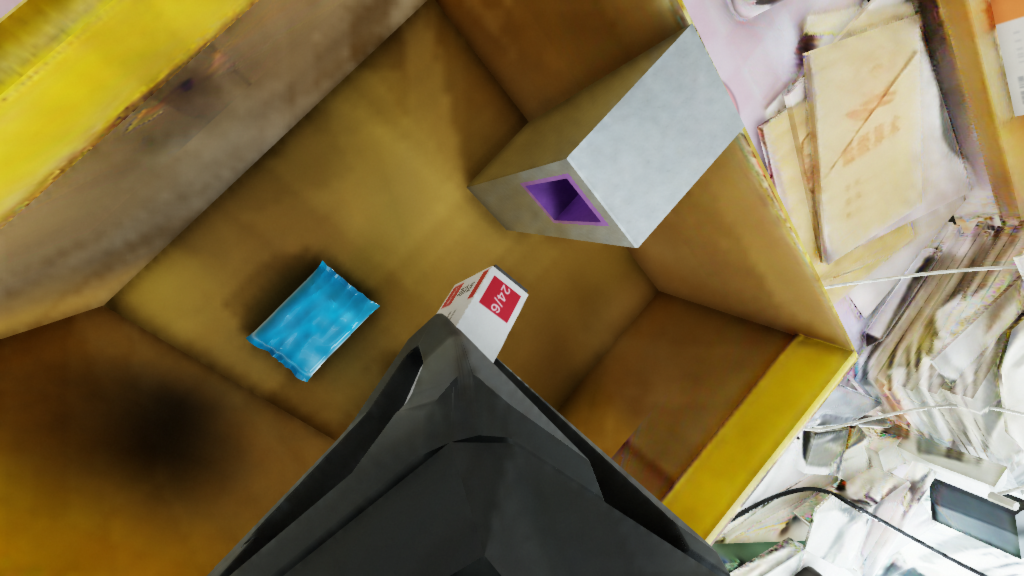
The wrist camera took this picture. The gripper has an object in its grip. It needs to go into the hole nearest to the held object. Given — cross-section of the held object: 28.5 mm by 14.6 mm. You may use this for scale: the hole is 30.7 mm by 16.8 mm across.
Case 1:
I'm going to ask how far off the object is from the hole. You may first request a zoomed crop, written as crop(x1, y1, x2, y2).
crop(390, 150, 640, 400)
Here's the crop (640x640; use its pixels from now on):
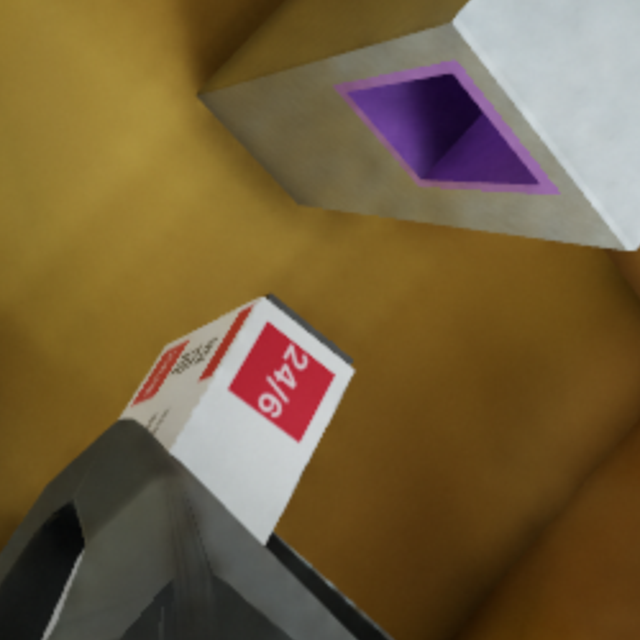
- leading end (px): (257, 350)

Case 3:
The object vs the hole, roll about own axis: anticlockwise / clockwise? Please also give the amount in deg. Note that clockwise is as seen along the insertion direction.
anticlockwise, 5 deg

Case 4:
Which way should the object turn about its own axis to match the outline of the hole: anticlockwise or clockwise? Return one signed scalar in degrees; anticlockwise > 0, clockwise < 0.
-5
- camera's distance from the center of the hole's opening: 12.0 cm

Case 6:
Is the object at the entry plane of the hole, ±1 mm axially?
no
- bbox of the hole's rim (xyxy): [346, 72, 541, 185]

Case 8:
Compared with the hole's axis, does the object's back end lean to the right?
yes
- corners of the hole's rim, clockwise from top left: (346, 92), (452, 72), (541, 185), (421, 180)
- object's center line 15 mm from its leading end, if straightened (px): (177, 436)

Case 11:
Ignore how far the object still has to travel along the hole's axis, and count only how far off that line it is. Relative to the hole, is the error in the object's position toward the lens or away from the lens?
Away from the lens

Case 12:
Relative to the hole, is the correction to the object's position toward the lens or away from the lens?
Toward the lens

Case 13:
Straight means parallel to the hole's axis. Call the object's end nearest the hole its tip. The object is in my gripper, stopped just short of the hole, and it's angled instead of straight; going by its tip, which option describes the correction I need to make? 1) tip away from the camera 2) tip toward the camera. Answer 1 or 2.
2

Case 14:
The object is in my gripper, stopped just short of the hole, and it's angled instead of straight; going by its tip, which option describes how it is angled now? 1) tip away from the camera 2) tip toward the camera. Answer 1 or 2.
1

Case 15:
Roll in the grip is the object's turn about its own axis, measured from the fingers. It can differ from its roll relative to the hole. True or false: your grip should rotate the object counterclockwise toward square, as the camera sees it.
False

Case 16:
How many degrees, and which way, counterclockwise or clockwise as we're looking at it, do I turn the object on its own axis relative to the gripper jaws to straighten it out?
8 degrees clockwise
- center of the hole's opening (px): (434, 134)

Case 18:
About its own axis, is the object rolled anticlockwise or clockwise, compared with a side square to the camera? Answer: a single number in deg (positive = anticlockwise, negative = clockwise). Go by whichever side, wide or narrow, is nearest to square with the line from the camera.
-18
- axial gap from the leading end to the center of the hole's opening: 34.8 mm
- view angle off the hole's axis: 70 deg
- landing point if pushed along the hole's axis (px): (434, 157)
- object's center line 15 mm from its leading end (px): (201, 446)
